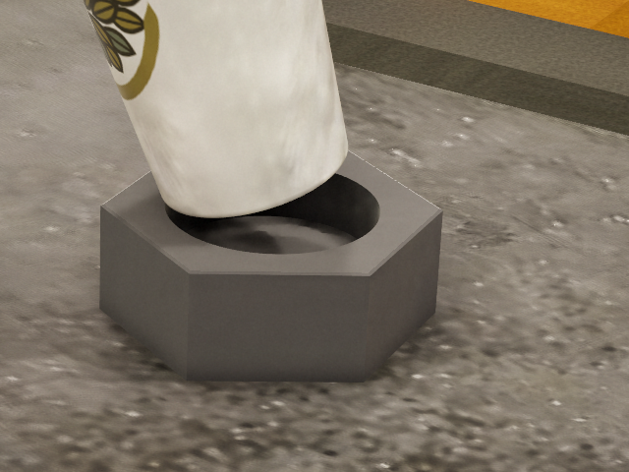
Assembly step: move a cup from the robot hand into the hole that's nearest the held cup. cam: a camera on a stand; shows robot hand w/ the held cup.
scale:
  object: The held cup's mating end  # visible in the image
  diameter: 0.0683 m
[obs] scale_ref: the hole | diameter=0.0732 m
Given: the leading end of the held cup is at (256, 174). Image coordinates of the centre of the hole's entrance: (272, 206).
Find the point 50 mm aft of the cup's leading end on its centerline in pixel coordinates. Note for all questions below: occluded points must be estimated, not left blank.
(217, 40)
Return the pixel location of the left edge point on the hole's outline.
(164, 202)
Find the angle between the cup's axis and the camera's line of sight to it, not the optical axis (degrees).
66°
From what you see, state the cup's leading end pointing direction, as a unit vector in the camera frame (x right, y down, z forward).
[0.25, 0.87, 0.43]
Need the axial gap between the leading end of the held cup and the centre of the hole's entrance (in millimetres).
10.6 mm
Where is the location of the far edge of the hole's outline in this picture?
(274, 162)
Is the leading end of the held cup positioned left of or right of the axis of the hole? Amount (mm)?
left, 6.0 mm
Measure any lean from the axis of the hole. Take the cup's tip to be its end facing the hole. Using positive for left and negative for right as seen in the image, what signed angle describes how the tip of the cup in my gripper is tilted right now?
-17°
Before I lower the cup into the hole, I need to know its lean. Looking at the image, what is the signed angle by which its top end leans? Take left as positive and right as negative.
17°
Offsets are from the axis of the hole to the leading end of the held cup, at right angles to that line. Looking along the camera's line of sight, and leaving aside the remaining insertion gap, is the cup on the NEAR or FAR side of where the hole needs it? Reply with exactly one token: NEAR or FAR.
FAR
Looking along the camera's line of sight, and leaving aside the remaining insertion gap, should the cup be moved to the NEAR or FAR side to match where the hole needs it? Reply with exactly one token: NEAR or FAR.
NEAR
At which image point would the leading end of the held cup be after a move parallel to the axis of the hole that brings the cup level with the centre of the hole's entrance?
(255, 202)
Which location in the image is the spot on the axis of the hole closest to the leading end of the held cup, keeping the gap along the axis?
(273, 178)
